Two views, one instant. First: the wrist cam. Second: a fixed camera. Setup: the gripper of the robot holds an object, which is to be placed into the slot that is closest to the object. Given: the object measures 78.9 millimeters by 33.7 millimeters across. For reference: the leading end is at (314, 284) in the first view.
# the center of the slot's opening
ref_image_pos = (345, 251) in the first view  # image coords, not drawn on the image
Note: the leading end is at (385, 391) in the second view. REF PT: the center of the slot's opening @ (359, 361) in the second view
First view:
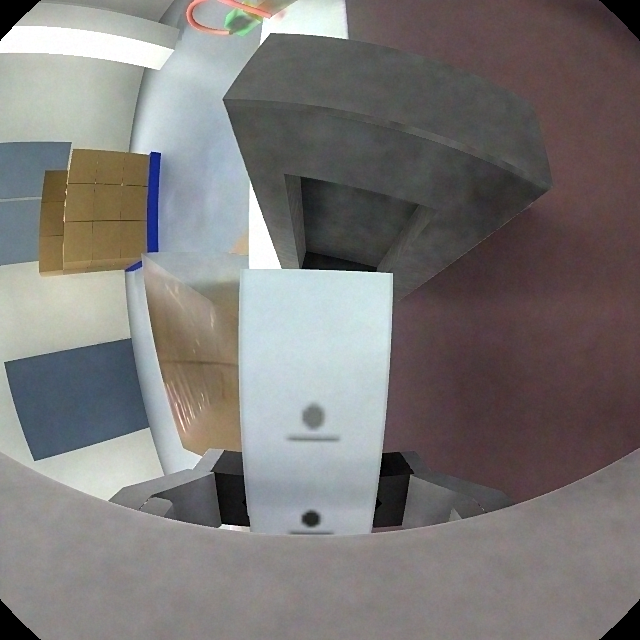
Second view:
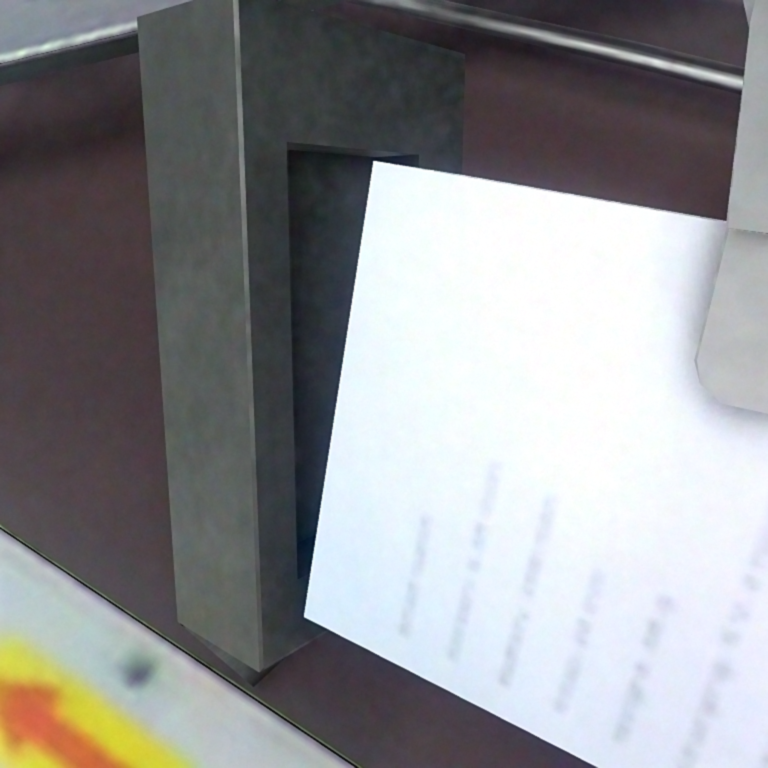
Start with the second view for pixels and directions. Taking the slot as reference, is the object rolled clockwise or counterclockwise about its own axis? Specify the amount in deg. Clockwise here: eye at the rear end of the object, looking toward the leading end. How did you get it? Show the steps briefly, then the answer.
Across its leading end, its midline runs from (353, 578) to (423, 168)
Matched to the slot, that would run from (356, 575) to (420, 168)
So it's rolled about 2° clockwise
Answer: 2° clockwise

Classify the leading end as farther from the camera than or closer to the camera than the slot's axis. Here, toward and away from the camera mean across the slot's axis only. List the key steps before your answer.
The second view: leading end at (385, 391), slot at (359, 361)
The first view: leading end at (314, 284), slot at (345, 251)
Let g be the gap along the axis, d the offset away from the second view's camera, and s the offset downward in the second view
s ≈ 4.7 mm
In the second view it looks 5.5 mm out along the axis: 0.75 g + 0.66 d - 0.01 s = 5.5
In the first view it looks -7.9 mm across the axis (right is positive): 0.95 d - 0.31 s = -7.9
Solving: g = 13.4 mm, d = -6.8 mm
Answer: closer

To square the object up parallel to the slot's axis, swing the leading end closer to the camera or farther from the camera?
farther

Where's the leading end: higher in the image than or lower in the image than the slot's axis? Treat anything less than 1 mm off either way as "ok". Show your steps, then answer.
Leading end at (385, 391), slot at (359, 361)
Gap along the axis ≈ 13.5 mm
Pushed straight in, it lands at (332, 380)
Its miss has a component of 23.7 px down in the image
Scale that way ≈ 5.06 px/mm
Offset = 23.7 / 5.06 = 4.7 mm
Answer: lower

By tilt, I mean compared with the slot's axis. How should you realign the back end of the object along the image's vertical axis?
Tilt it up
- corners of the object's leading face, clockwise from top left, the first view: (240, 268), (393, 273), (348, 292), (278, 290)
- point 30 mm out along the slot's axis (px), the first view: (326, 334)
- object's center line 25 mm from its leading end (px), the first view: (312, 355)
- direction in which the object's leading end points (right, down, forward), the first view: [0.03, -1.00, -0.04]
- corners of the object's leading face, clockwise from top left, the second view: (373, 160), (463, 175), (393, 546), (303, 616)
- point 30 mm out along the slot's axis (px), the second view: (486, 384)
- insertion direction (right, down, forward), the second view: [-0.76, -0.15, 0.63]
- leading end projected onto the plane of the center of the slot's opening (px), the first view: (323, 249)

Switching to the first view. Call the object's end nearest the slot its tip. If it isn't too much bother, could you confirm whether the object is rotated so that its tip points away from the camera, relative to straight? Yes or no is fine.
No
